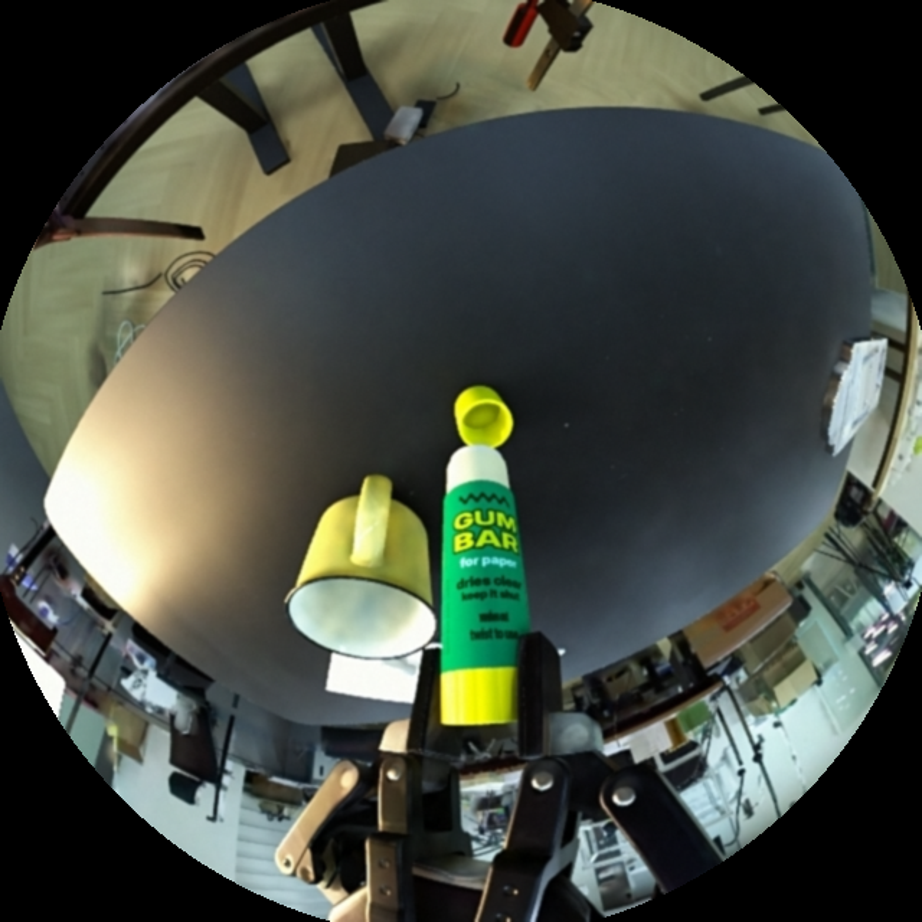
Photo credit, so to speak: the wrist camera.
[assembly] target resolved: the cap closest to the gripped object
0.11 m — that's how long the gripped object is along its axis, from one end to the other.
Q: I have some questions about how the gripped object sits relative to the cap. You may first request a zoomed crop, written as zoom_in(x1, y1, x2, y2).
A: zoom_in(280, 360, 650, 730)
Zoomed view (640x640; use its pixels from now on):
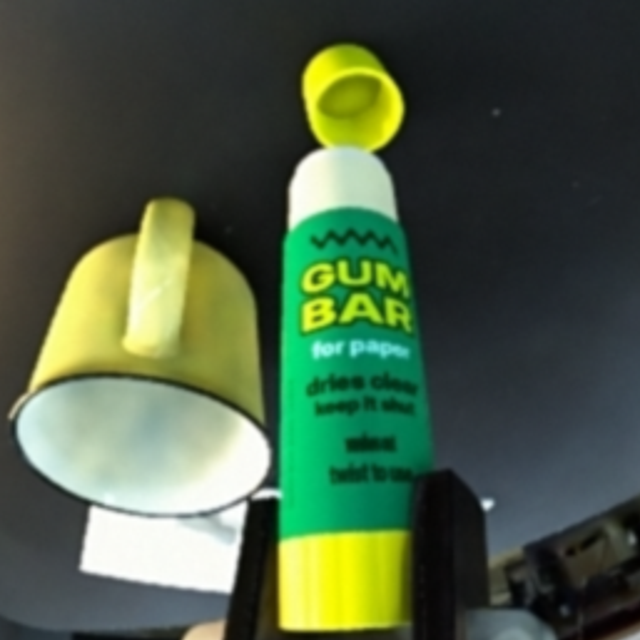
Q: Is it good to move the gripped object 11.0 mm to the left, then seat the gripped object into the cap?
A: No. That move goes the wrong way. Swing the gripped object's rear end 10 degrees to the right and 14 degrees toward the viewer, pivoting on its leading end. Move the gripped object 11.0 mm to the right. Then push it straight in.
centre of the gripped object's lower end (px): (340, 177)
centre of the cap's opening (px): (356, 112)
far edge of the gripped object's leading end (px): (353, 206)
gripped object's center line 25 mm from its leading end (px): (345, 251)
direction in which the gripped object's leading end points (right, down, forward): [-0.01, -0.71, 0.70]
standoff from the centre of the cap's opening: 35.2 mm
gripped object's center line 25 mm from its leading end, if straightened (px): (355, 230)
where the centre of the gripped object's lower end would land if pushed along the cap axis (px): (325, 124)
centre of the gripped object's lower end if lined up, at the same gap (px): (378, 164)
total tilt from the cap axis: 17 degrees
